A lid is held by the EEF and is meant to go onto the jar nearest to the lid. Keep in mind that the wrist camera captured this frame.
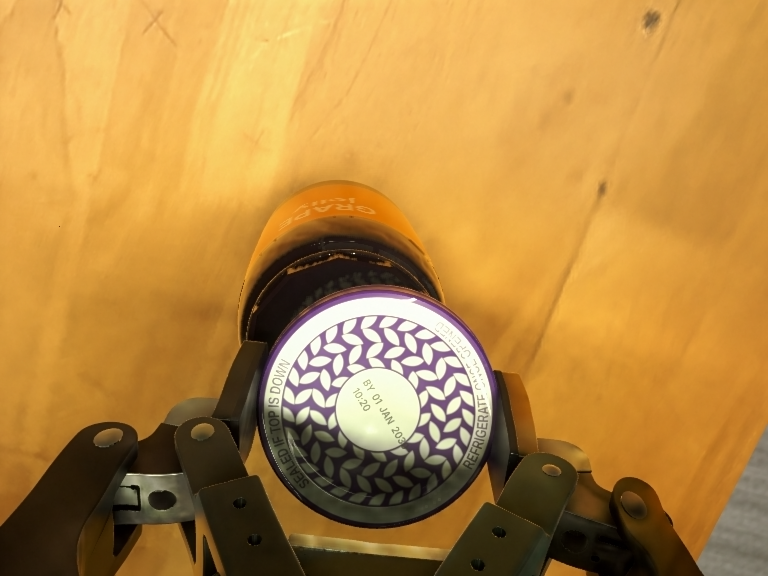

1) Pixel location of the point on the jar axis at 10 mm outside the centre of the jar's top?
(346, 367)
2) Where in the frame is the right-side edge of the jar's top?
(444, 341)
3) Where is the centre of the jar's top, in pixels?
(345, 354)
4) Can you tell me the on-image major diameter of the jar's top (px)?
199 px
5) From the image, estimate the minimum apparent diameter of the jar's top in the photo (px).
183 px
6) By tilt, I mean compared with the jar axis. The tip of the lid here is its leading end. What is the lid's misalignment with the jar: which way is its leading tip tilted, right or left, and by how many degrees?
Right, 2.7 degrees
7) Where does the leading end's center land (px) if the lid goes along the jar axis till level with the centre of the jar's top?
(373, 379)
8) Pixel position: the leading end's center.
(377, 402)
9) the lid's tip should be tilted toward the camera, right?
yes
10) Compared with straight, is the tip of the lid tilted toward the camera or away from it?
The tip is tilted 13.0° away from the camera.
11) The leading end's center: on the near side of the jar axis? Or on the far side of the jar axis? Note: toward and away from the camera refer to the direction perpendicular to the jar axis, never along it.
Far side
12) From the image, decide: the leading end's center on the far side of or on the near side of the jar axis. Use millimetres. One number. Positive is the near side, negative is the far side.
-9.2
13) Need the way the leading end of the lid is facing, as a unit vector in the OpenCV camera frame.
[-0.01, -0.07, 1.00]
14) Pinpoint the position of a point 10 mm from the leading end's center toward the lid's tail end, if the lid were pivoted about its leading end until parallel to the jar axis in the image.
(380, 419)
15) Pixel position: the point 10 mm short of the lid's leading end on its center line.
(377, 411)
